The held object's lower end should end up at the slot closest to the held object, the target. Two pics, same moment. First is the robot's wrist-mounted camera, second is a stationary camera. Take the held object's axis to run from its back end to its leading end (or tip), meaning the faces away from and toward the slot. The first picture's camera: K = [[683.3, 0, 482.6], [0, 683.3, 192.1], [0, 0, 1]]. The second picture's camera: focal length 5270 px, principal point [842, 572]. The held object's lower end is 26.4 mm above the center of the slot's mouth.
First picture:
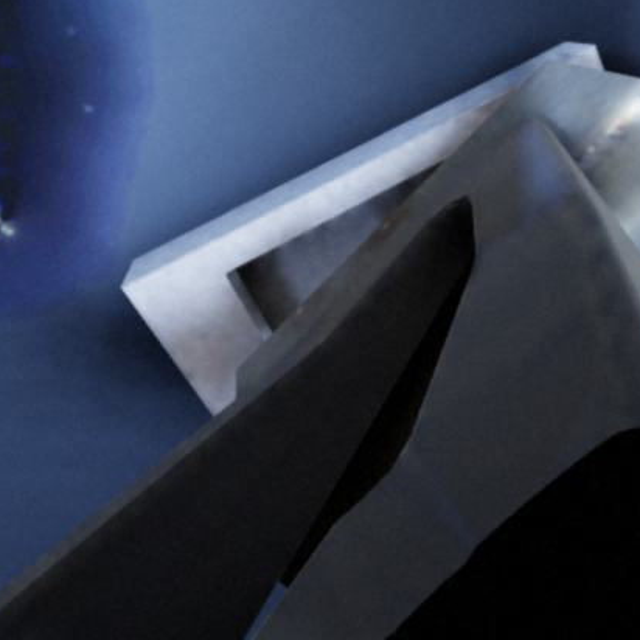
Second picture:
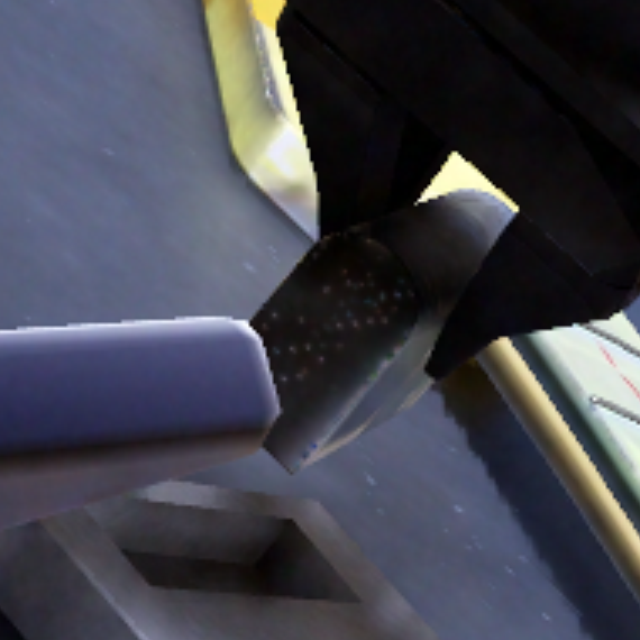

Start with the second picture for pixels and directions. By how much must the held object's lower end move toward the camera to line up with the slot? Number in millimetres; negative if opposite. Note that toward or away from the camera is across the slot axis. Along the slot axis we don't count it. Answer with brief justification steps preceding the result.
The second picture: leading end at [308, 400], slot at [224, 551]
The first picture: leading end at [436, 255], slot at [411, 237]
Let g be the gap along the axis, d the offset away from the second picture's camera, and s the offset to the right in the second picture
s ≈ -5.0 mm
In the second picture it looks 26.0 mm out along the axis: 0.95 g + 0.32 d = 26.0
In the first picture it looks 1.5 mm across the axis (right is positive): 0.94 d + 0.33 s = 1.5
Solving: g = 26.2 mm, d = 3.4 mm
Final answer: 3.4

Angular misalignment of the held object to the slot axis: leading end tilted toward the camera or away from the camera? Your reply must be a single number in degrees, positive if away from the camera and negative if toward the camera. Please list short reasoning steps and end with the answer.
Leading end at [308, 400]
30 mm back along its center line: [430, 257]
If it were straight, that would be at [429, 255]
The difference has a component of 0.7 px toward the camera
At about 1.71 px/mm, that's 0.7 / 1.71 = 0.4 mm
Its back end leans asin(0.4 / 30) = 1° that way, so its leading end points away from the camera
Final answer: 1

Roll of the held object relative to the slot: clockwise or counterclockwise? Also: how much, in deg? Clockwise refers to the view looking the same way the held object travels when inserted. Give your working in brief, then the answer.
Across its leading end, its midline runs from [261, 356] to [355, 444]
Matched to the slot, that would run from [270, 356] to [347, 445]
So it's rolled about 18° counterclockwise
Final answer: counterclockwise, 18°

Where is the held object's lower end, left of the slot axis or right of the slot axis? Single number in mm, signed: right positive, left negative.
-5.0
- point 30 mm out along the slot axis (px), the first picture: [454, 298]
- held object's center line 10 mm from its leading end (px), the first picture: [454, 280]
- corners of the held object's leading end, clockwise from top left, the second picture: [193, 385], [323, 330], [415, 414], [291, 475]
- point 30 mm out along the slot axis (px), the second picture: [344, 408]
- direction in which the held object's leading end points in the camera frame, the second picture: [-0.64, 0.72, 0.27]
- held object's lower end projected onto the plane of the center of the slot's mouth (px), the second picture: [203, 525]
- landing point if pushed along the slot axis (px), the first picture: [401, 208]
